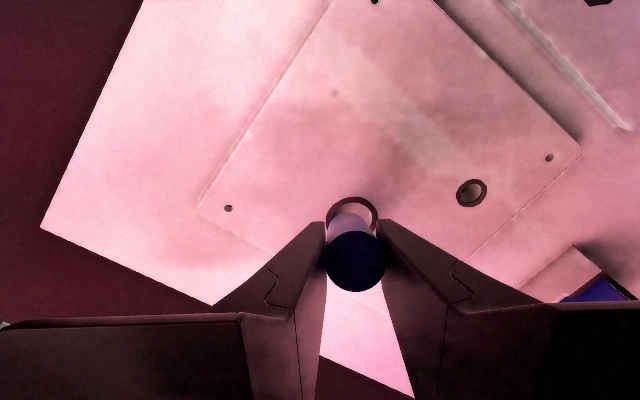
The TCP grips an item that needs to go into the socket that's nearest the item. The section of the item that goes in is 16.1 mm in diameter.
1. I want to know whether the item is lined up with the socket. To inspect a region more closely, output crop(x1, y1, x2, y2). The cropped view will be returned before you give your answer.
crop(230, 160, 470, 400)
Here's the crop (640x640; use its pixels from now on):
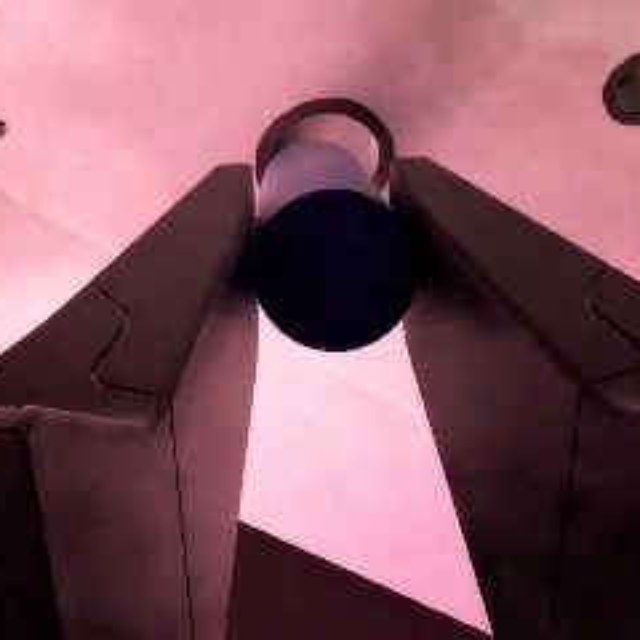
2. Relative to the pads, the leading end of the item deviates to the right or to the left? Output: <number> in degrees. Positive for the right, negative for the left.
1
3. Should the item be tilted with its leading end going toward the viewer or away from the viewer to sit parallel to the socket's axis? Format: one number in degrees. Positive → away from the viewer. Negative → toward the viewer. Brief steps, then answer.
Leading end at (314,193)
30 mm back along its center line: (323,231)
If it were straight, that would be at (346,329)
The difference has a component of 85.4 px toward the viewer
At about 6.67 px/mm, that's 85.4 / 6.67 = 12.8 mm
Its tail end leans asin(12.8 / 30) = 25° that way, so its leading end points away from the viewer
Final answer: -25
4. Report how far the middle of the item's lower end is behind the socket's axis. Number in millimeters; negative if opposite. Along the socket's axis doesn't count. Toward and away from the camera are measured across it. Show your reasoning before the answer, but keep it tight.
Leading end at (314,193), socket at (324,162)
Gap along the axis ≈ 7.4 mm
Pushed straight in, it lands at (308,167)
Its miss has a component of 0.7 px away from the viewer
Scale that way ≈ 5.46 px/mm
Offset = 0.7 / 5.46 = 0.1 mm
Final answer: 0.1
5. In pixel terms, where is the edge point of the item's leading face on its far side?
(327,245)
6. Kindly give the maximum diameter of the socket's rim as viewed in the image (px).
110 px
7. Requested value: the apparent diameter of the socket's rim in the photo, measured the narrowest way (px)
93 px
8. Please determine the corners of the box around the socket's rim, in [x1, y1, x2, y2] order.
[269, 114, 379, 208]
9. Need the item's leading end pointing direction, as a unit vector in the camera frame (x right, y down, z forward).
[0.04, -0.06, 1.00]
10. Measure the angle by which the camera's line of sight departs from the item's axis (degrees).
9°
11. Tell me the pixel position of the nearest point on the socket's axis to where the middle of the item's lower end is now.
(331,188)
